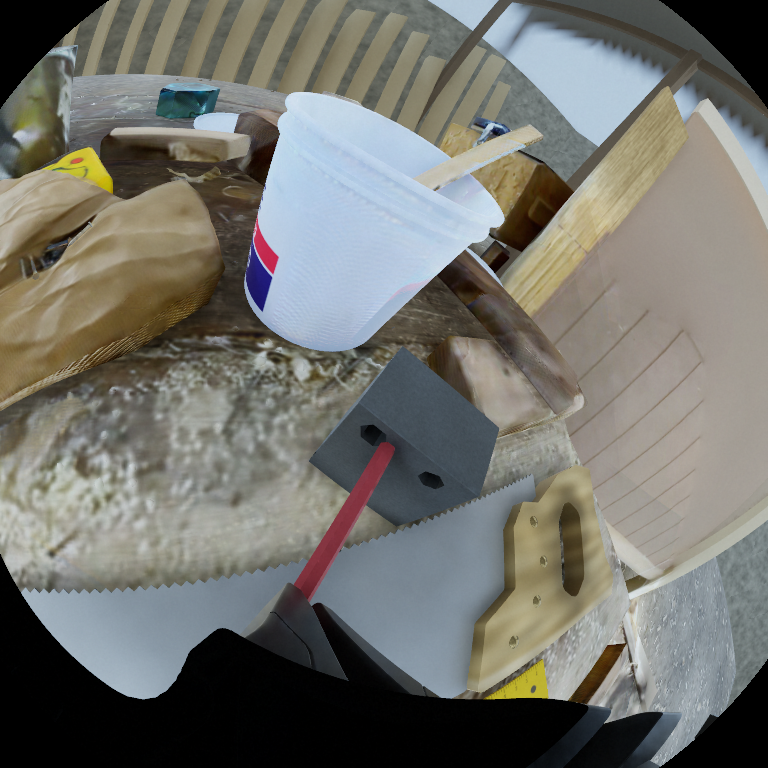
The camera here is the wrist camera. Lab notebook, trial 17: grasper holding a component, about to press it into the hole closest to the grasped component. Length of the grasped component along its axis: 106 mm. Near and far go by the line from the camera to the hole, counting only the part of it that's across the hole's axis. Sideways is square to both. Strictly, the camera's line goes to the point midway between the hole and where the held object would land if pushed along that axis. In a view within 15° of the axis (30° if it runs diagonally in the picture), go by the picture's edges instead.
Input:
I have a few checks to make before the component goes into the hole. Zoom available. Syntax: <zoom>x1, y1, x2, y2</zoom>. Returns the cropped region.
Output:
<zoom>320, 420, 440, 540</zoom>
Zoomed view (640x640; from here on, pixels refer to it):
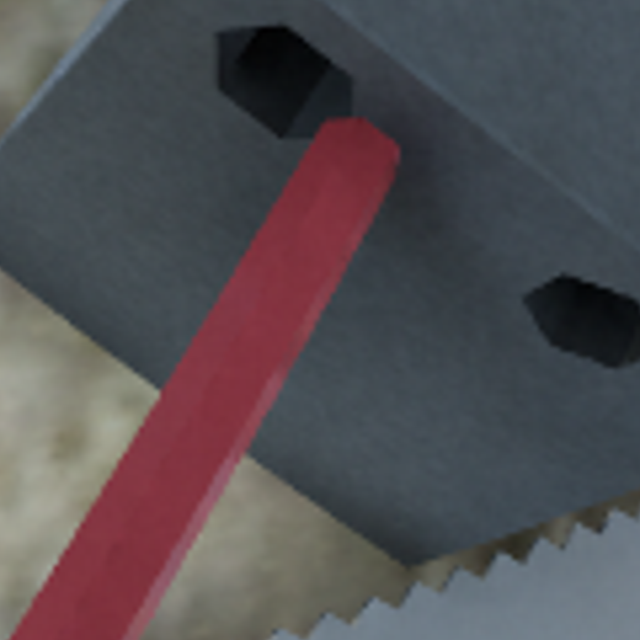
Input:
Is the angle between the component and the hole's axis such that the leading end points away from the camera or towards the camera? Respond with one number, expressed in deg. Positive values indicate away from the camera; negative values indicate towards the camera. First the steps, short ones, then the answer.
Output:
Leading end at [360, 148]
30 mm back along its center line: [152, 509]
If it were straight, that would be at [133, 517]
The difference has a component of 15.0 px towards the camera
At about 6.25 px/mm, that's 15.0 / 6.25 = 2.4 mm
Its back end leans asin(2.4 / 30) = 5° that way, so its leading end points away from the camera
=> 5
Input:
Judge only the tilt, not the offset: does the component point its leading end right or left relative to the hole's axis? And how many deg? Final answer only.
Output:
Left, 1 degree
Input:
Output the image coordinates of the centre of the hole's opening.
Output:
[283, 84]
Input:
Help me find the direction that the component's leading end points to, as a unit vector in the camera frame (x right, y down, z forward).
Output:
[0.39, -0.54, 0.75]
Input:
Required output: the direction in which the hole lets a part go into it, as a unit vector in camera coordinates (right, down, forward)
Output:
[0.43, -0.58, 0.69]
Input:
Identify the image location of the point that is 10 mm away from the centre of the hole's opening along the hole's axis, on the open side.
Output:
[211, 192]
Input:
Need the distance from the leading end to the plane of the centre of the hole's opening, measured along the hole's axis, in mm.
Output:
1.5 mm
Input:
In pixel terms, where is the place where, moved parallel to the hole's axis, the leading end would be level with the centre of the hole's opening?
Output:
[369, 133]
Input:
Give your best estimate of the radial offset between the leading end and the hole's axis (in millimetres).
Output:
6.6 mm
